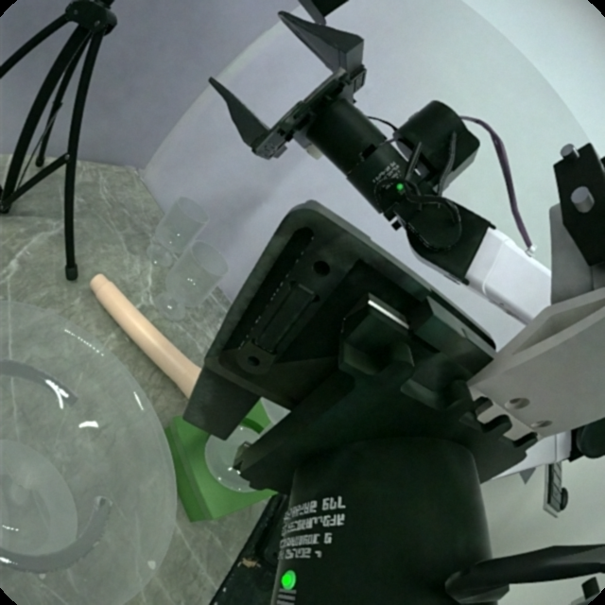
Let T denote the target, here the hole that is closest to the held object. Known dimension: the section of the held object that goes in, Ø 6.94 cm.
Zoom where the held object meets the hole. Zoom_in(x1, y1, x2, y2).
zoom_in(150, 390, 300, 540)
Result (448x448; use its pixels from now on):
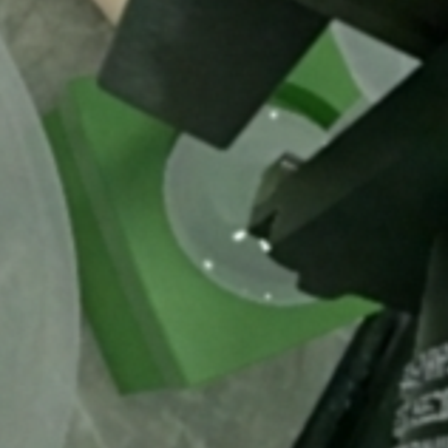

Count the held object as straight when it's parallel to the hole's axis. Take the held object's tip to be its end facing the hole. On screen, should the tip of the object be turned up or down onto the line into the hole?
up

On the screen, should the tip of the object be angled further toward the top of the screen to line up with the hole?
Yes

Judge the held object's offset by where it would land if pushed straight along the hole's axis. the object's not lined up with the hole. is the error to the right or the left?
to the left

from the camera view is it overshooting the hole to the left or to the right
to the left

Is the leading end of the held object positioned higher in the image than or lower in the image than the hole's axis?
lower

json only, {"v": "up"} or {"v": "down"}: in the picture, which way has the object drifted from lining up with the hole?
{"v": "down"}

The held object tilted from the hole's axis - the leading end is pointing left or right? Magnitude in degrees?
left, 1°

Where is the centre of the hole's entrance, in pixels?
(274, 177)

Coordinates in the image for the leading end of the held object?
(268, 204)

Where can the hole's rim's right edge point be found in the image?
(374, 196)

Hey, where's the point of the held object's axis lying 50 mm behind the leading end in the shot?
(332, 144)

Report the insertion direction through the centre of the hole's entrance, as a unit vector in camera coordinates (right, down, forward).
[-0.49, 0.63, 0.60]

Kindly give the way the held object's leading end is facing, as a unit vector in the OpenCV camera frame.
[-0.51, 0.72, 0.48]

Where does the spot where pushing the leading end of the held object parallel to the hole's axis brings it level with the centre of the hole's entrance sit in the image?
(260, 209)

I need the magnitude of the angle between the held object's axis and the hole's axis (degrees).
9°
